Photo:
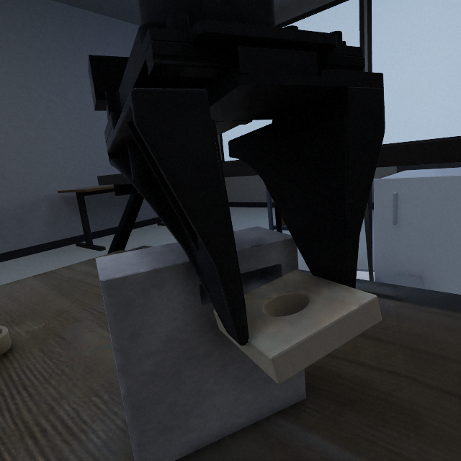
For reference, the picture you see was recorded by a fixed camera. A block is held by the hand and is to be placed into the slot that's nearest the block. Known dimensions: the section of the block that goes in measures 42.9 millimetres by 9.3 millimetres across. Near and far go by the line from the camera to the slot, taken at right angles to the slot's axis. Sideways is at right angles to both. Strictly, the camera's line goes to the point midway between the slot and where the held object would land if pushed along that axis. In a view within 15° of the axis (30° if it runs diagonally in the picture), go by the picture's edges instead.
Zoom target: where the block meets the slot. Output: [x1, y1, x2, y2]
[150, 190, 370, 410]
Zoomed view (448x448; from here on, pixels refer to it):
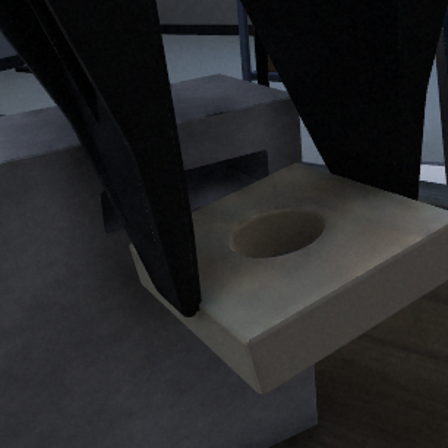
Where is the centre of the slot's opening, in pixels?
(190,189)
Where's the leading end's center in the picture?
(221,219)
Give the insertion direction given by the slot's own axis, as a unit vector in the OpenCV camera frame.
[-0.42, -0.14, 0.89]
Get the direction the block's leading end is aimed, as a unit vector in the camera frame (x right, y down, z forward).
[-0.40, -0.08, 0.91]
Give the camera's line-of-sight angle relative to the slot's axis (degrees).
33 degrees
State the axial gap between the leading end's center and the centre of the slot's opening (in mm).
14.2 mm
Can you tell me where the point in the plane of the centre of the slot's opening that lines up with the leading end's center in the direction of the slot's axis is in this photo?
(190,198)
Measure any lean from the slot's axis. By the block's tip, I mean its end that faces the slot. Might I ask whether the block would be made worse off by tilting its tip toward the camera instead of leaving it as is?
No
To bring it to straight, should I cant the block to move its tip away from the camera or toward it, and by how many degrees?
Tip toward the camera, 3°
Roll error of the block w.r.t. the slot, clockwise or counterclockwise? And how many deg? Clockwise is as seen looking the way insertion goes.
counterclockwise, 10 degrees
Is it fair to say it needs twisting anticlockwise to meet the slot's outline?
No
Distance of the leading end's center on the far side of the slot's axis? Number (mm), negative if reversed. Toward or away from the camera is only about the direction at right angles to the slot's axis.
1.4
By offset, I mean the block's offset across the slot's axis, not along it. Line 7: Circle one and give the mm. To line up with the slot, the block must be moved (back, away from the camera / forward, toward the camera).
Forward, toward the camera, 1.4 mm
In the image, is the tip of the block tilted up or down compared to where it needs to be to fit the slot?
down
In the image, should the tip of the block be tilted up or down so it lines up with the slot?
up
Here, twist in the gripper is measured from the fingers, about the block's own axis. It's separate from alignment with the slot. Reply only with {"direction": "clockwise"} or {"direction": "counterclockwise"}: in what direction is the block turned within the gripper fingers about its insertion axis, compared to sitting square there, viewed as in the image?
{"direction": "counterclockwise"}
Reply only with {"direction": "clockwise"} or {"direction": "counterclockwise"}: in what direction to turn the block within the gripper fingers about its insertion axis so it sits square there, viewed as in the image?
{"direction": "clockwise"}
